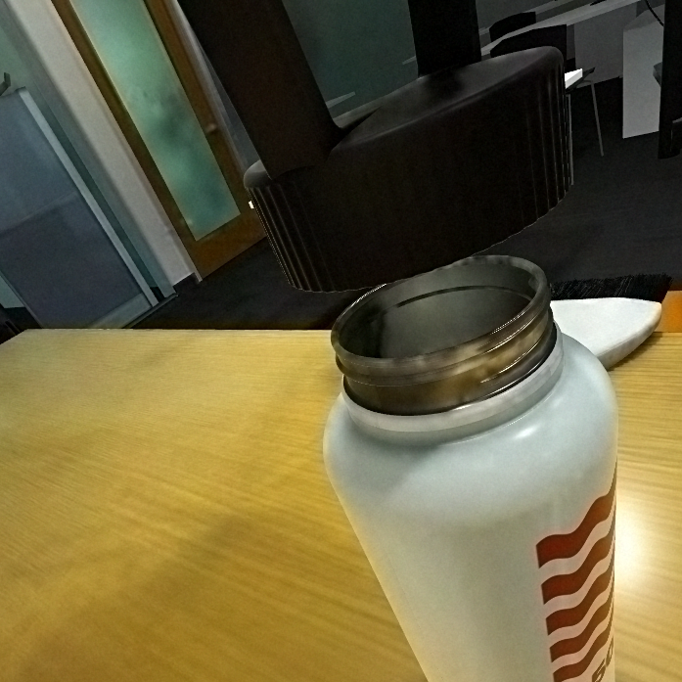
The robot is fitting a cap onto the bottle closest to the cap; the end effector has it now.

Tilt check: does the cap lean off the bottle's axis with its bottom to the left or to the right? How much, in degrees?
Right, 1°

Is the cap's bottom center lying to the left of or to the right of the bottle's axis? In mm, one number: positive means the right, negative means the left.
1

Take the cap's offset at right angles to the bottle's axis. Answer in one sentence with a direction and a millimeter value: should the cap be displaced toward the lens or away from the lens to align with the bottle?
It should be displaced 4 mm away from the lens.

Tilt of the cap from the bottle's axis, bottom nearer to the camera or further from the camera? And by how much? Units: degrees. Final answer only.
Nearer, 1°

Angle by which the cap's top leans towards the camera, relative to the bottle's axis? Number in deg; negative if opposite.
-1

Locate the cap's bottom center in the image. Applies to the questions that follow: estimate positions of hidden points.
(418, 225)

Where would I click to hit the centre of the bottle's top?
(431, 301)

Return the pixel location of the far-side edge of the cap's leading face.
(410, 195)

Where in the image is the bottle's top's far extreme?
(423, 265)

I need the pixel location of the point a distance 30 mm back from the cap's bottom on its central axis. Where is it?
(379, 71)

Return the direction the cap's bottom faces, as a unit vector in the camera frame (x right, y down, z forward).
[0.32, 0.73, 0.60]

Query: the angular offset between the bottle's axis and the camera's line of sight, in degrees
68°

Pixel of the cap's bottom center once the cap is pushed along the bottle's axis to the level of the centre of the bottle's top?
(437, 306)

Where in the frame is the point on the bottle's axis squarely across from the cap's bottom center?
(412, 222)
